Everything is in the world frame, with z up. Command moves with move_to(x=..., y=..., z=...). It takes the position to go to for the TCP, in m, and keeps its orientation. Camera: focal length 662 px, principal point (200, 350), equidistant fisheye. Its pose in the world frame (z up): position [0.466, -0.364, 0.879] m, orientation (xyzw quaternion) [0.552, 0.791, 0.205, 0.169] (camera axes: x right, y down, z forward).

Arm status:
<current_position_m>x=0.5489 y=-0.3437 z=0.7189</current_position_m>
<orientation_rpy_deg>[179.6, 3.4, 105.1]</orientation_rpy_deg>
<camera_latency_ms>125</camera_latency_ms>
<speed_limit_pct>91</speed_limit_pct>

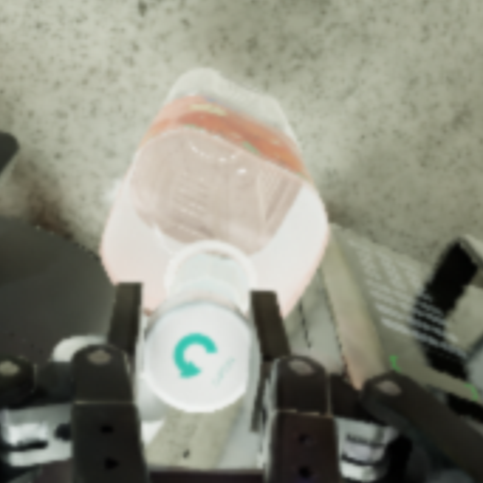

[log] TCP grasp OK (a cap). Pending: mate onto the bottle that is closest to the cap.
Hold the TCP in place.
move_to(x=0.5489, y=-0.3437, z=0.7189)
